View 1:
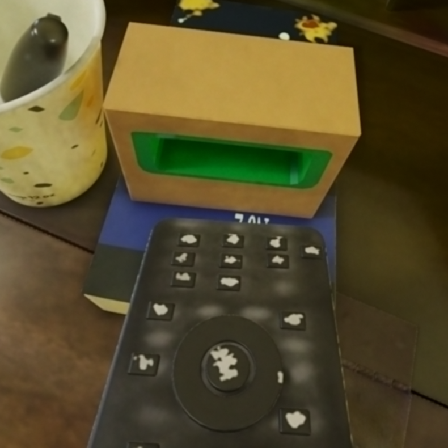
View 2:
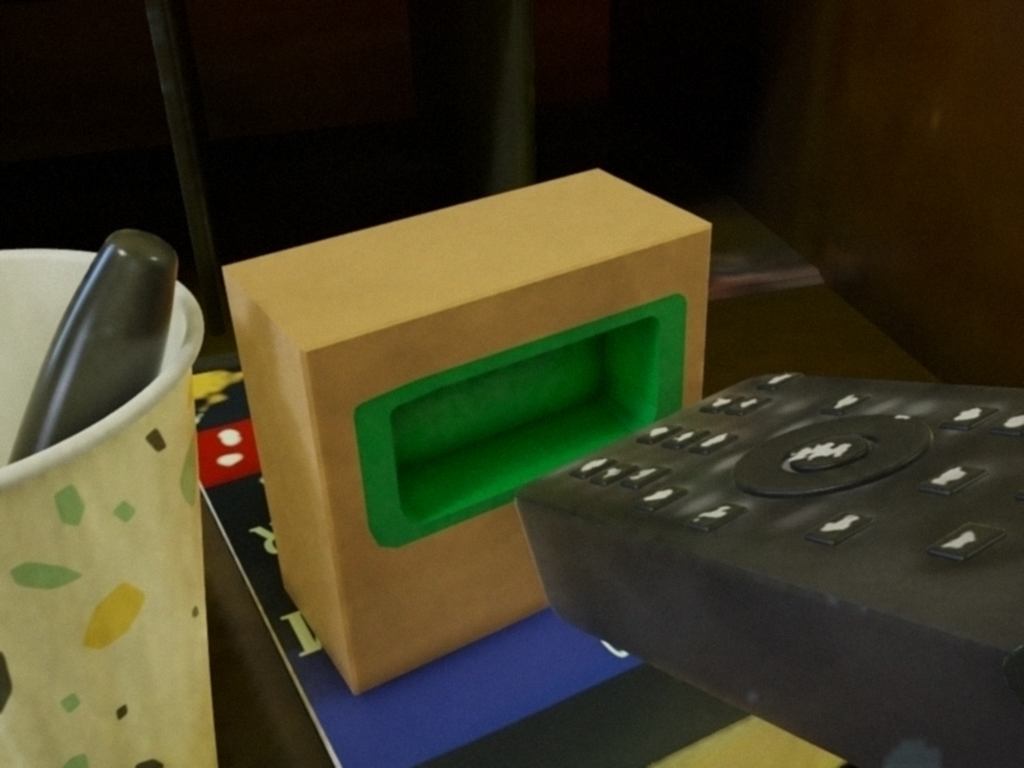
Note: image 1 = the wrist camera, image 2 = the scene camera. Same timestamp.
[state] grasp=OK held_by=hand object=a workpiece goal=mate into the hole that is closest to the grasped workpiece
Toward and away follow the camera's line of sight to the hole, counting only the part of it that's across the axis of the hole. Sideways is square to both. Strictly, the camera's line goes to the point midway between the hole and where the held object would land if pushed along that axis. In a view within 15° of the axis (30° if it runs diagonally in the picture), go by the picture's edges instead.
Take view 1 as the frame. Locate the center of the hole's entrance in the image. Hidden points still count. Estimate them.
(230, 162)

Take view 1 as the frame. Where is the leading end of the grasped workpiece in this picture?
(237, 243)

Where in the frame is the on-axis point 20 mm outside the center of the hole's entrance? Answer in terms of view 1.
(225, 212)

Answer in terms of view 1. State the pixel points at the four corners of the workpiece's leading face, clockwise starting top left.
(161, 215), (317, 225), (309, 270), (164, 261)

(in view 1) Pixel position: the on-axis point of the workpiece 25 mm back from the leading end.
(232, 310)

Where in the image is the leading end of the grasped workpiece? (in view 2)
(655, 487)

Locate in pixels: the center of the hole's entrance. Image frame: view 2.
(535, 419)

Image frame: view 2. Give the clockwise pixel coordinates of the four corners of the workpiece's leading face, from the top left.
(510, 487), (750, 374), (782, 488), (551, 611)

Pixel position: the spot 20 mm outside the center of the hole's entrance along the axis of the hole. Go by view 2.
(593, 468)

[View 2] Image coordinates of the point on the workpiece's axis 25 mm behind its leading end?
(744, 508)

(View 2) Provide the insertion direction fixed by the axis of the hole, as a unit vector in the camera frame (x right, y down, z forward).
[-0.52, -0.42, 0.74]

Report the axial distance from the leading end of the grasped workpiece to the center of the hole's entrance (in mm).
30.9

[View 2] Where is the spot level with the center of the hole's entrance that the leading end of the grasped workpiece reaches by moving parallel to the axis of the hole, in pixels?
(559, 410)

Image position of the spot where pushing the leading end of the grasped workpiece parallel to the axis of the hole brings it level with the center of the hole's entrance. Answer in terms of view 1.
(244, 164)

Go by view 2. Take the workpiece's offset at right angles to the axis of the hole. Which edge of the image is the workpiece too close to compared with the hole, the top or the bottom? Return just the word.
top

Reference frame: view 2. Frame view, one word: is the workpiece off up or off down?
up

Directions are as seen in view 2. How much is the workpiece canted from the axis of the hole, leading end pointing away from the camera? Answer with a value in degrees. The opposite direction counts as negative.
19

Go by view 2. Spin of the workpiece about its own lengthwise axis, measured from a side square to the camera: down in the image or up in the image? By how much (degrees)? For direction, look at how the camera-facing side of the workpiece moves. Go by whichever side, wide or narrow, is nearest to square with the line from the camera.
34 degrees down

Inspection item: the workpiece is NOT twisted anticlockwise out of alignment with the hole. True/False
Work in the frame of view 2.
False

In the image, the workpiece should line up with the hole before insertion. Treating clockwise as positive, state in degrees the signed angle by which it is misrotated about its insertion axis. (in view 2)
-4°

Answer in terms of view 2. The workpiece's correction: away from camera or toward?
Toward the camera.

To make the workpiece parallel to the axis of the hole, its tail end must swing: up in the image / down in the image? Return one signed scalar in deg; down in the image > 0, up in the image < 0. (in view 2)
14

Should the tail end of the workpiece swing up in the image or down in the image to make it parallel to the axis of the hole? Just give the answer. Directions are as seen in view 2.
down

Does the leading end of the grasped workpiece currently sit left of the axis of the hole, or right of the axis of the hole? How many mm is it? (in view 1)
5.7 mm right

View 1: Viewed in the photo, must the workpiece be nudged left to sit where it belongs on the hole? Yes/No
Yes
